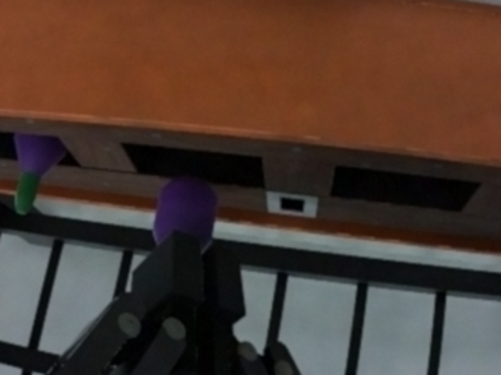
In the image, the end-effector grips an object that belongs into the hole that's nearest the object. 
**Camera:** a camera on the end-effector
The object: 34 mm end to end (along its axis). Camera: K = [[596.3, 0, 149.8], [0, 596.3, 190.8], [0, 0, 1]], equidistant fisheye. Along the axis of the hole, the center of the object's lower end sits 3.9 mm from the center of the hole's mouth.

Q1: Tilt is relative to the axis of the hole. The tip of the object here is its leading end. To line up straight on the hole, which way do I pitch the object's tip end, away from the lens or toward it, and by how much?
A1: Toward the lens, 7°

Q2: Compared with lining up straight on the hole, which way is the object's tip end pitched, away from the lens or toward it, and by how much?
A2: Away from the lens, 7°

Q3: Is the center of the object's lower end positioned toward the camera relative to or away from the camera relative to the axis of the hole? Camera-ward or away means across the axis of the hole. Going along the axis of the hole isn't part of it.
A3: away

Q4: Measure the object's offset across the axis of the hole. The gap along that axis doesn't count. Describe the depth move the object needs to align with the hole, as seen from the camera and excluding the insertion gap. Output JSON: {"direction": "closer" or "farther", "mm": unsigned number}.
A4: {"direction": "closer", "mm": 3.1}
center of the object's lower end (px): [191, 185]
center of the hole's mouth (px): [193, 166]
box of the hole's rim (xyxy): [114, 141, 266, 190]
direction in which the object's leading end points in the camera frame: [0.20, -0.88, 0.43]
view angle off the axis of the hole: 68°
